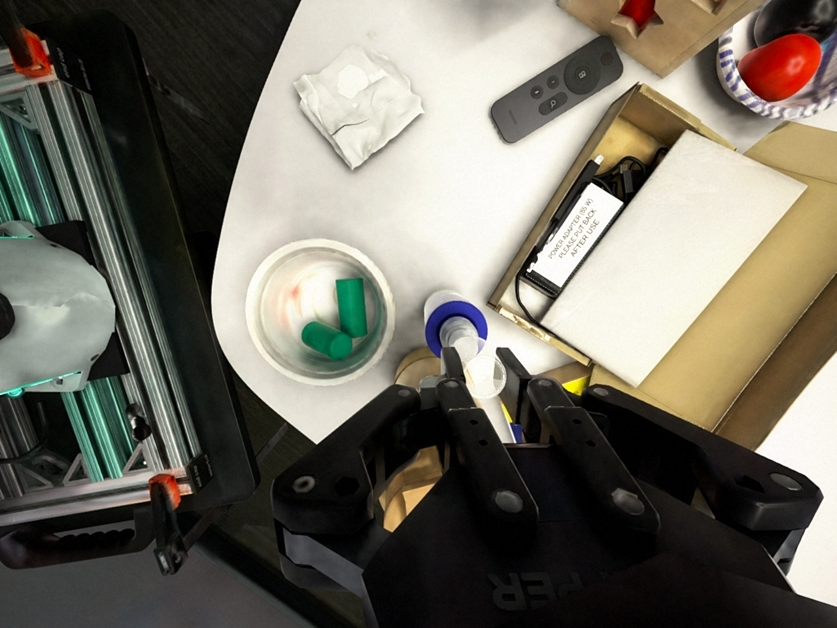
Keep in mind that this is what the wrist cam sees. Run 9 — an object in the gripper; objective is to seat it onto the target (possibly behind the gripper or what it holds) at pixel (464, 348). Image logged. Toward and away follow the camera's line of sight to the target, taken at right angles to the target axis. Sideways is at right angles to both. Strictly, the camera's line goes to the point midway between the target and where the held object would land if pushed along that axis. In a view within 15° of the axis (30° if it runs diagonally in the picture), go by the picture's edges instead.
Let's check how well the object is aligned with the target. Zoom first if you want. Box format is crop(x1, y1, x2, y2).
crop(420, 310, 530, 420)
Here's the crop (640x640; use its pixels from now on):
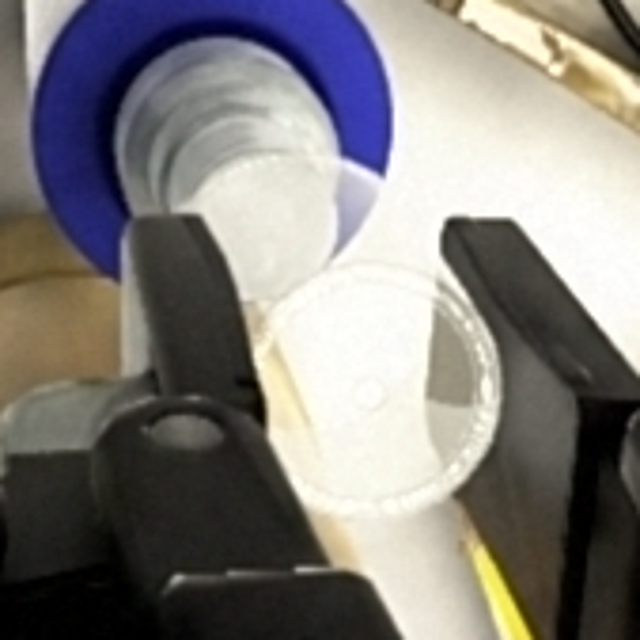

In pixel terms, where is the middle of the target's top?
(260, 226)

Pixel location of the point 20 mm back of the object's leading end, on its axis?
(336, 349)

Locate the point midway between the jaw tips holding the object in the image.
(317, 315)

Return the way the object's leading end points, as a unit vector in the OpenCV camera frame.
[-0.02, -0.10, 0.99]

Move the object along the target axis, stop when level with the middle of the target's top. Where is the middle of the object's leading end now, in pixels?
(253, 210)

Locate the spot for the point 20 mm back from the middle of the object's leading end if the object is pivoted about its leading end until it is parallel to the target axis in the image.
(327, 362)

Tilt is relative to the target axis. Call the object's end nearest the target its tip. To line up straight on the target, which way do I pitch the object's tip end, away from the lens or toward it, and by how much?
Toward the lens, 2°

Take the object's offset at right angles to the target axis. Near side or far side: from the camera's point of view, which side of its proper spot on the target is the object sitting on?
Near side

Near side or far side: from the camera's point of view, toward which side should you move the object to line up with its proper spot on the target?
Far side

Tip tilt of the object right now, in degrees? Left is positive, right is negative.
+3°

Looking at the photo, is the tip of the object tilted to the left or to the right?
To the left.
